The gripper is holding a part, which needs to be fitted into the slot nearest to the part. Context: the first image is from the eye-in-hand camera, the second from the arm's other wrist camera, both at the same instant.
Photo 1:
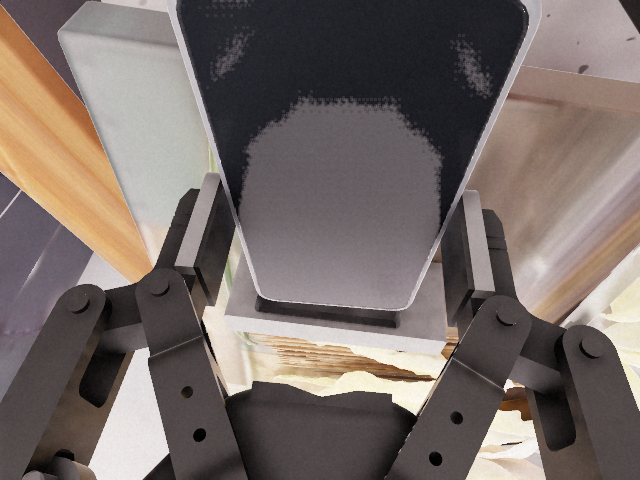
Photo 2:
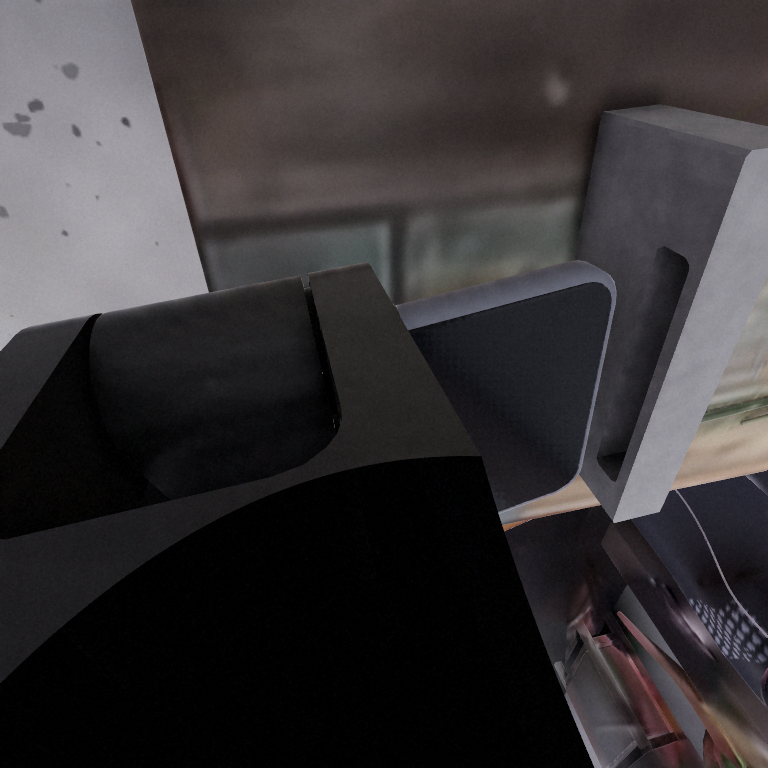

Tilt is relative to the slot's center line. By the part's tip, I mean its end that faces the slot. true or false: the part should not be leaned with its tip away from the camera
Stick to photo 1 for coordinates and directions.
true
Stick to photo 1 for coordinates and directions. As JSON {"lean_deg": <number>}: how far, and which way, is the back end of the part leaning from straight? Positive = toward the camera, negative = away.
{"lean_deg": 6}
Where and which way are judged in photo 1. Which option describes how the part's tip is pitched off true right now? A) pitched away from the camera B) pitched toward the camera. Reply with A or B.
A
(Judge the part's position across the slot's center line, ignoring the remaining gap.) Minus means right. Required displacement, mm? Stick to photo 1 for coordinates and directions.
2.0 mm
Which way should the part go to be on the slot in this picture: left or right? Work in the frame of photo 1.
left
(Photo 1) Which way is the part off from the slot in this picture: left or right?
right
